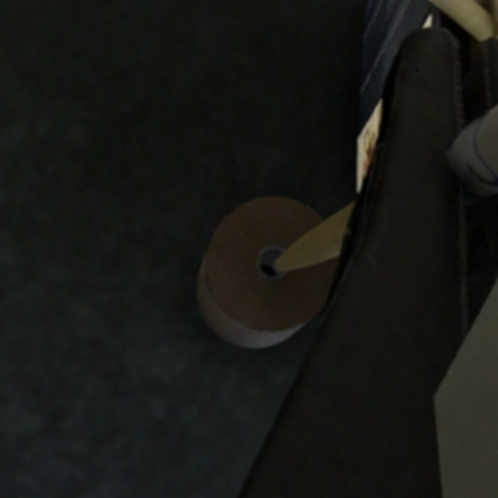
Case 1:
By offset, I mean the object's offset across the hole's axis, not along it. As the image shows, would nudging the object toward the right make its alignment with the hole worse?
Yes
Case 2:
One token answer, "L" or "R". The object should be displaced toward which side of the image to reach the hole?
L
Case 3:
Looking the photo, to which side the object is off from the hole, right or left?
Right
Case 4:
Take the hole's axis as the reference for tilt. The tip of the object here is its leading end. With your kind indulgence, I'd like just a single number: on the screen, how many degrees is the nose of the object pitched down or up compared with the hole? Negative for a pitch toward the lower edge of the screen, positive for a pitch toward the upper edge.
+6°
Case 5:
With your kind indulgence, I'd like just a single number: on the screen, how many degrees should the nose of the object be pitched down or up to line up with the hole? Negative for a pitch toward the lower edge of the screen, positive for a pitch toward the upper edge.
-6°
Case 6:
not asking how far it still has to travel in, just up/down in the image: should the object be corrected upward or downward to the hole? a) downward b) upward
b
